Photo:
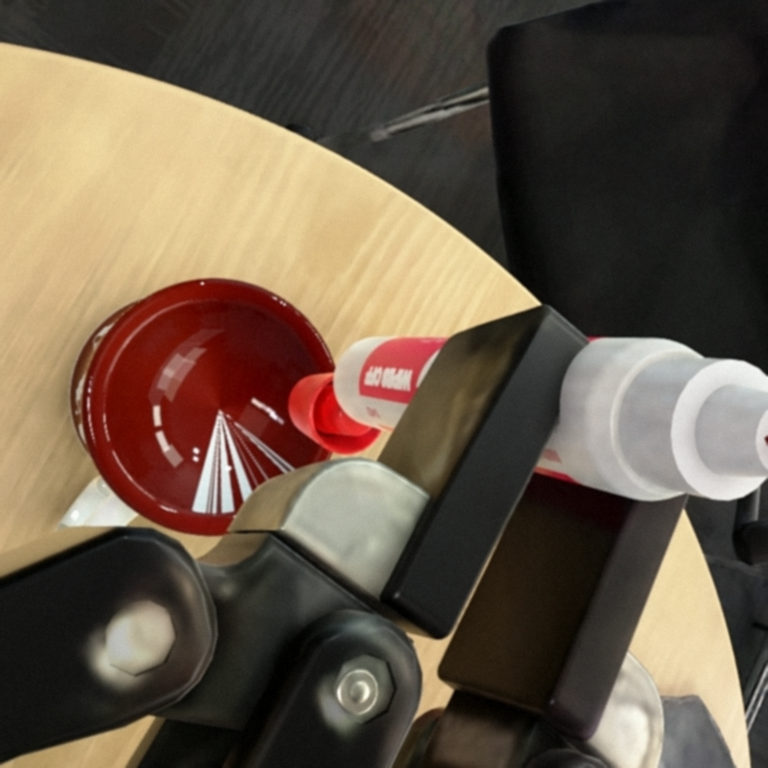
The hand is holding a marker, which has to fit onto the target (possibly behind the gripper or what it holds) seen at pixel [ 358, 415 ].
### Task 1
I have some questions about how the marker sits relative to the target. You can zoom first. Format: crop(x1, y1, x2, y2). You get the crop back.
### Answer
crop(280, 310, 450, 480)
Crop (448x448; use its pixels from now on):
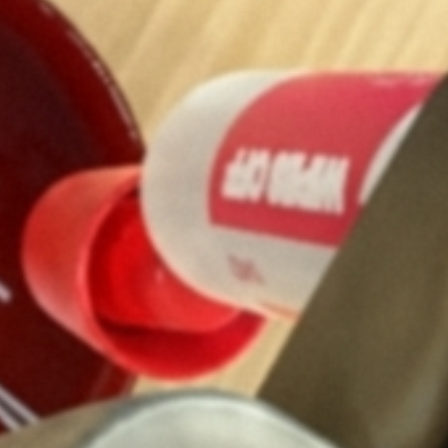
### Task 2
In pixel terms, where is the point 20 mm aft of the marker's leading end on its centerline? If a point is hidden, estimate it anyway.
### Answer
x=342, y=200
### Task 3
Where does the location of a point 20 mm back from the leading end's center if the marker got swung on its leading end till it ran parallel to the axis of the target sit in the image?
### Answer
x=361, y=198
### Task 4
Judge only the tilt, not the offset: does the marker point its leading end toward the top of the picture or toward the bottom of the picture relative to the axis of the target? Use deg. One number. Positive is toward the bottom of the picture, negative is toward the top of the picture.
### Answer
-1
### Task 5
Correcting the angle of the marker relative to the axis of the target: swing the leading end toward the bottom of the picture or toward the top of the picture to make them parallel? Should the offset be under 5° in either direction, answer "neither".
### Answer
neither
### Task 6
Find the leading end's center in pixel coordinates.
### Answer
x=249, y=187
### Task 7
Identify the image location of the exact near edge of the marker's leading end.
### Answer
x=138, y=169
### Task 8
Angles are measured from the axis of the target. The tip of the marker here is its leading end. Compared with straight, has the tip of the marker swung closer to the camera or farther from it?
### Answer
farther
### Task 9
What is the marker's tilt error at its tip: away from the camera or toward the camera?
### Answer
The tip is off by 4° away from the camera.
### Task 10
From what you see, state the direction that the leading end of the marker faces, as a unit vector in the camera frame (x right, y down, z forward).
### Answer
[-0.33, -0.05, 0.94]
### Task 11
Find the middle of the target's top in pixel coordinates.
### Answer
x=205, y=278
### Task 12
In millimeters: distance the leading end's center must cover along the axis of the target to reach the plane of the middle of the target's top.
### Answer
12.1 mm
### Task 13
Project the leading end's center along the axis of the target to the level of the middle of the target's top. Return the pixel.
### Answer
x=192, y=182
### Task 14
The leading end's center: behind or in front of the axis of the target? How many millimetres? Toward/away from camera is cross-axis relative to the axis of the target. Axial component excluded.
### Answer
in front, 2.5 mm
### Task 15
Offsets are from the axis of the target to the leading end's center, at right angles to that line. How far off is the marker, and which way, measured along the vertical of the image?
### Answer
7.7 mm toward the top
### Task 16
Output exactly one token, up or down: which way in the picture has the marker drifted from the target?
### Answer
up
